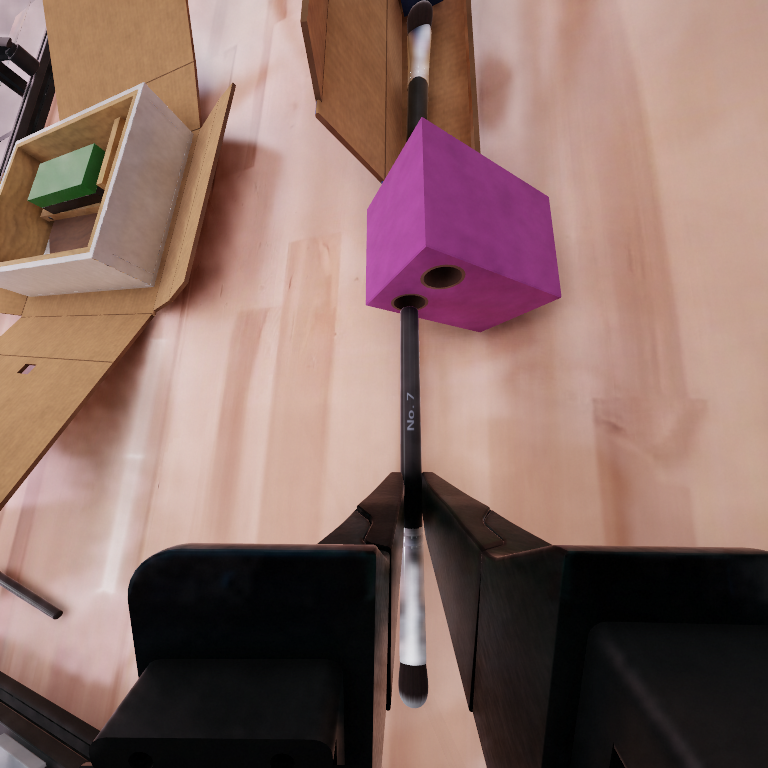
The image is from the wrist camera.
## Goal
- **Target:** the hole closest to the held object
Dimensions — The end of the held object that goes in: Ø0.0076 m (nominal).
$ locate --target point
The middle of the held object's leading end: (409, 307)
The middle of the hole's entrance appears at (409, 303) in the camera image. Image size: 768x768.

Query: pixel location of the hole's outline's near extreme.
(409, 295)
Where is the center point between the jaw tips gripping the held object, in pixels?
(410, 488)
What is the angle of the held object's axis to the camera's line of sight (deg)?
66 degrees
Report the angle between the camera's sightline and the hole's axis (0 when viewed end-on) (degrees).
63 degrees
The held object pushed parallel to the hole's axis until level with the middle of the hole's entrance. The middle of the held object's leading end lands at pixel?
(409, 299)
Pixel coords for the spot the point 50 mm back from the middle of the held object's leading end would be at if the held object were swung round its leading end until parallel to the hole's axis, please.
(411, 435)
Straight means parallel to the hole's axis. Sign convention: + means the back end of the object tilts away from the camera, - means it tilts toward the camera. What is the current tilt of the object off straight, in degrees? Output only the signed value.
+2
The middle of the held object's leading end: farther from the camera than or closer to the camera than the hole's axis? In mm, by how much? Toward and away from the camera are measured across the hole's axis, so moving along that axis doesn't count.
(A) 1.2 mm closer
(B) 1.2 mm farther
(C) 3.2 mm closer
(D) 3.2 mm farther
C
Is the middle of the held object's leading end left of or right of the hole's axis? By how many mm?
left, 0.2 mm
